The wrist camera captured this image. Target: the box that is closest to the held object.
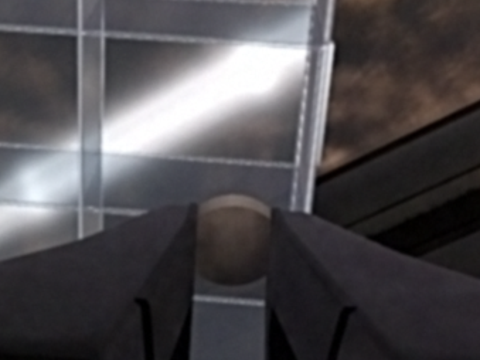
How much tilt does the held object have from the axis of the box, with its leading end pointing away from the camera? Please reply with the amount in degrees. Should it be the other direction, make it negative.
-6.7
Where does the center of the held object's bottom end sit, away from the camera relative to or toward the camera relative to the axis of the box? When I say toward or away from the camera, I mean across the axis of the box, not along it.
Away
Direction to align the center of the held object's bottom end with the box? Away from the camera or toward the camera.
Toward
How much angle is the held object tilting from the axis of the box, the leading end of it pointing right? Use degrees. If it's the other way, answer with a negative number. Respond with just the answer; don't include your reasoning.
-3.6
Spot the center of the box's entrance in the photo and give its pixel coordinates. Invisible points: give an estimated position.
(196, 131)
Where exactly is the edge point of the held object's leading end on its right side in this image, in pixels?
(280, 234)
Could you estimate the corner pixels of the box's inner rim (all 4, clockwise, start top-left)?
(82, 35), (321, 50), (302, 221), (83, 205)
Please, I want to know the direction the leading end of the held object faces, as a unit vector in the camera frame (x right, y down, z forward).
[0.04, -0.57, 0.82]
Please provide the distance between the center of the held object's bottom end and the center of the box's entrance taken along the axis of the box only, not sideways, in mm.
11.2
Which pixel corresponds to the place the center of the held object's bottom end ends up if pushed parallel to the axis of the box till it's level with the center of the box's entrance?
(235, 191)
